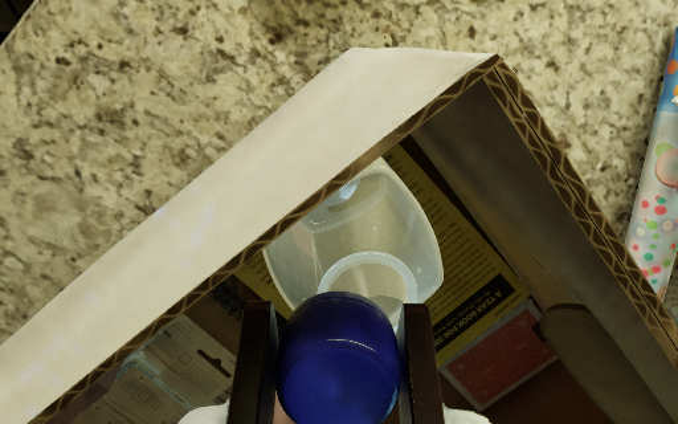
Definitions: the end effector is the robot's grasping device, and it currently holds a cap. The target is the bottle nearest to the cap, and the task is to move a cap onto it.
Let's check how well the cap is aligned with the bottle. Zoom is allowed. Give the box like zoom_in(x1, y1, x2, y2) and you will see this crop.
zoom_in(190, 144, 470, 424)
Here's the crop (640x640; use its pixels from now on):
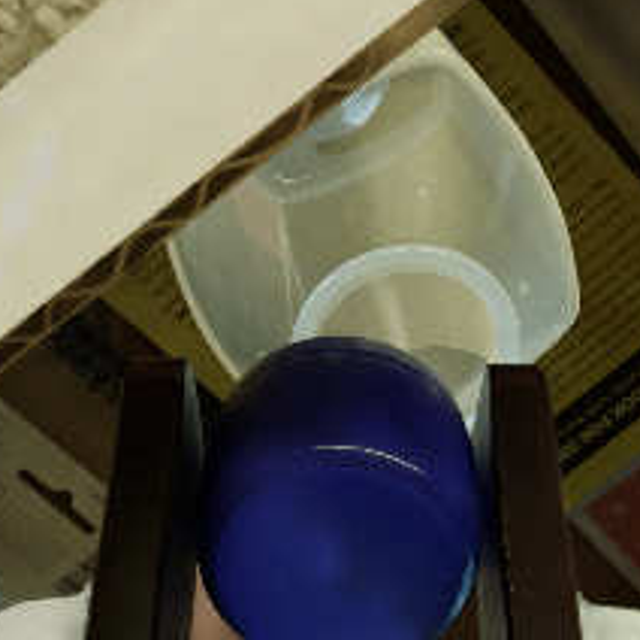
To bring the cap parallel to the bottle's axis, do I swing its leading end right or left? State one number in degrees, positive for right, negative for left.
-6
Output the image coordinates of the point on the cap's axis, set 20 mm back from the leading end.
(338, 556)
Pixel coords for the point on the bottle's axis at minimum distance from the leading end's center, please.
(438, 454)
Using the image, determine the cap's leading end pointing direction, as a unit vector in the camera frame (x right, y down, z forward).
[0.01, -0.35, 0.94]
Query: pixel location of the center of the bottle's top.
(429, 427)
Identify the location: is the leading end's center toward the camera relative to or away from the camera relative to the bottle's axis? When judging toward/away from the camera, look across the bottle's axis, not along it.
toward
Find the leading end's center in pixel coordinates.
(340, 442)
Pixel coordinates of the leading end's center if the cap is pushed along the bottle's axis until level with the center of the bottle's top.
(335, 414)
